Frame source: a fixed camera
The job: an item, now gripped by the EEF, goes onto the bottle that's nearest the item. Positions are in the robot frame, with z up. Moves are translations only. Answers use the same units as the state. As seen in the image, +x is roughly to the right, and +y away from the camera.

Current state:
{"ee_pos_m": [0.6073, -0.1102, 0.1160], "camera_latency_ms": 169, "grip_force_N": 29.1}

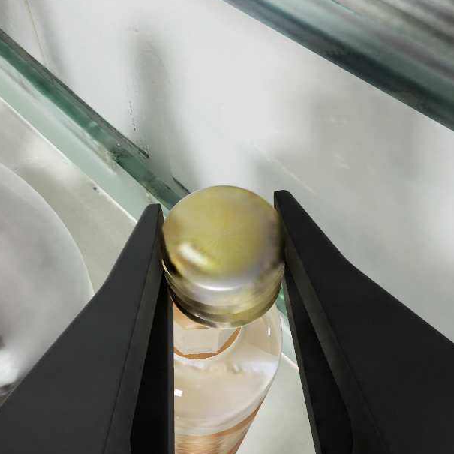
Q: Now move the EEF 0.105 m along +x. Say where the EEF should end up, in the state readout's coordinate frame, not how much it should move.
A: [0.7123, -0.1102, 0.1160]
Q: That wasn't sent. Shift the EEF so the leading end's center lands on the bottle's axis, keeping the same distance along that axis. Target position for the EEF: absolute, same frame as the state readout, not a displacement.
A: [0.6013, -0.1125, 0.1160]
